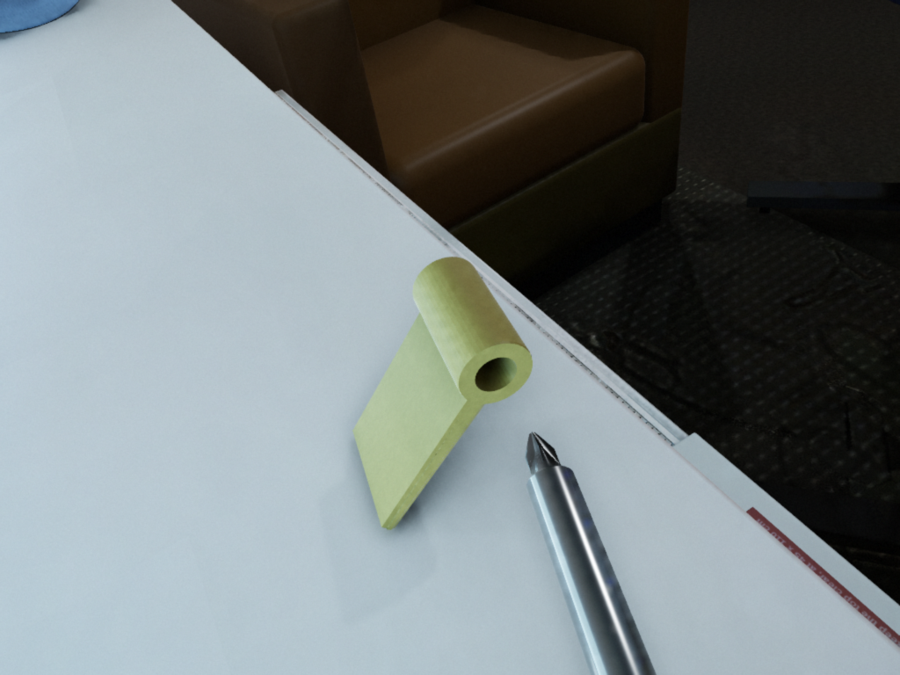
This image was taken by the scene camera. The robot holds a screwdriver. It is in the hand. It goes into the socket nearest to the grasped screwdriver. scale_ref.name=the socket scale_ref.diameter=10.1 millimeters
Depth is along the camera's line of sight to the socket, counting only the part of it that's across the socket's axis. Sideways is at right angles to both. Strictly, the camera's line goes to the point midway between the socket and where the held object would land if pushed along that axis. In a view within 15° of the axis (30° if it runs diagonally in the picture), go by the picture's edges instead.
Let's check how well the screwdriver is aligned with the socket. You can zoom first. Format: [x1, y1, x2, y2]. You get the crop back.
[390, 270, 700, 580]
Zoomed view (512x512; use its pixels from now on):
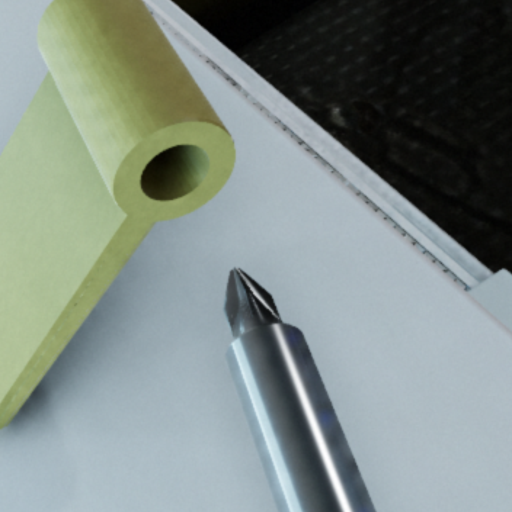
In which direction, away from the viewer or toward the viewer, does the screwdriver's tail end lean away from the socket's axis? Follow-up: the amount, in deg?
away, 1°
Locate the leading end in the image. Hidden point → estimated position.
[234, 269]
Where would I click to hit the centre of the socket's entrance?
[175, 173]
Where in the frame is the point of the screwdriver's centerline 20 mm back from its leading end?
[288, 413]
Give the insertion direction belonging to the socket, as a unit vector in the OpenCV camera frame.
[-0.32, -0.61, 0.72]
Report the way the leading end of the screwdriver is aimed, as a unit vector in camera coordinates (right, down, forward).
[-0.21, -0.68, 0.70]
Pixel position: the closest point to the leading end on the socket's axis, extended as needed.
[233, 274]
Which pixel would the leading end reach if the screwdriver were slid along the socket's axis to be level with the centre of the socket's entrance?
[176, 168]
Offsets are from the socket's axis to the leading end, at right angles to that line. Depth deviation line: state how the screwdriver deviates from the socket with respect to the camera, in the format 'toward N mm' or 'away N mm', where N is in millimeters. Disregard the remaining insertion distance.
toward 0.7 mm
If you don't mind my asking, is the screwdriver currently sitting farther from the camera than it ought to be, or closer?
closer
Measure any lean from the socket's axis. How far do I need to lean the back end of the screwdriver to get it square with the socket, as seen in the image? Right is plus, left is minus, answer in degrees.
8°
